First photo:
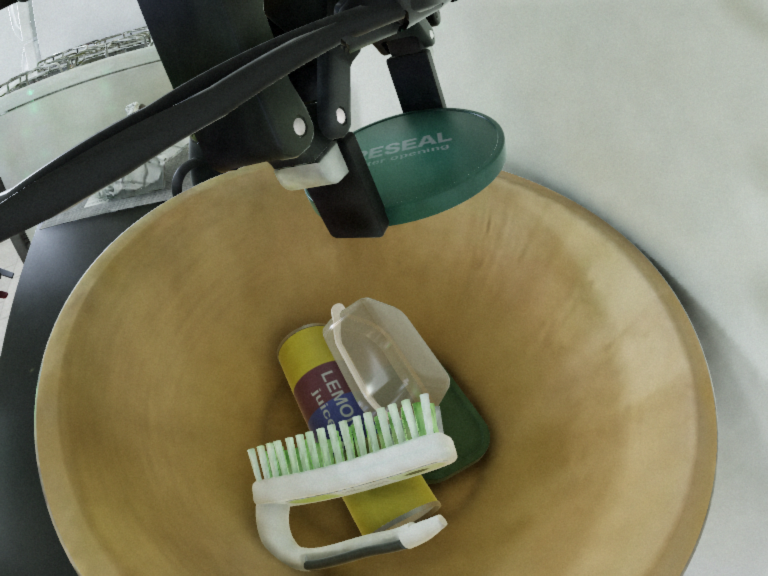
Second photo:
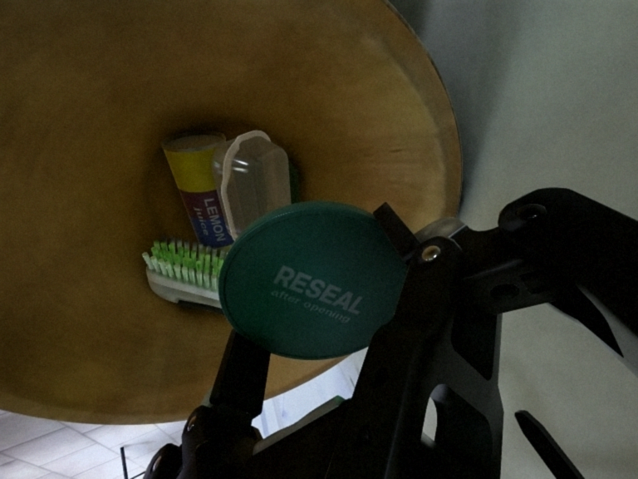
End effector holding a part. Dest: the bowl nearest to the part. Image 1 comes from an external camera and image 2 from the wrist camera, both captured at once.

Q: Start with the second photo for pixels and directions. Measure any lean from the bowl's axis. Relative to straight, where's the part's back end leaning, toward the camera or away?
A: It's leaning toward the camera.

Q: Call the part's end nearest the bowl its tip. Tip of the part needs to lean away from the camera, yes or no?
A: No

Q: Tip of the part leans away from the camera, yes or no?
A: Yes

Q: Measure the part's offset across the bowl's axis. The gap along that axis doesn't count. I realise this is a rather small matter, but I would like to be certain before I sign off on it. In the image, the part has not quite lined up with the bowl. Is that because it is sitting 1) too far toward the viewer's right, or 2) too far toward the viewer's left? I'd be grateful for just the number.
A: 1

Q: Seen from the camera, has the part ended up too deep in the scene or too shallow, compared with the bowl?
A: Too shallow

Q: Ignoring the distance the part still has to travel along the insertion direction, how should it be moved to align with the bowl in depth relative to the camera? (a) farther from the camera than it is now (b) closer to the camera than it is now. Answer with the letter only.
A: a

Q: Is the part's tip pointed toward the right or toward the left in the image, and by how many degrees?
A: Toward the right, 16.9°

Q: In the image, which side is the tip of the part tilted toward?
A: Right
